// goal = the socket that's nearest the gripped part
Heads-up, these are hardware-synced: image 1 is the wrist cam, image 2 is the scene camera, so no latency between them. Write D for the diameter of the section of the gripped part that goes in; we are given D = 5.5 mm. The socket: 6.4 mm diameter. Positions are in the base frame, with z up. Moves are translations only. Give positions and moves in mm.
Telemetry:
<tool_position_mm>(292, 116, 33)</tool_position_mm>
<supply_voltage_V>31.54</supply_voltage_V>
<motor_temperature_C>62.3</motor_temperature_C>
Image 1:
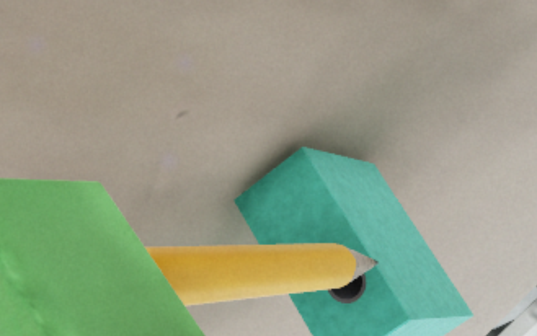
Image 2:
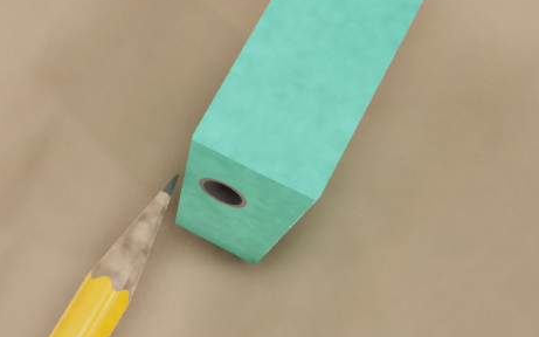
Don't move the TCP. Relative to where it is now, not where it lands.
(0, 0, 0)
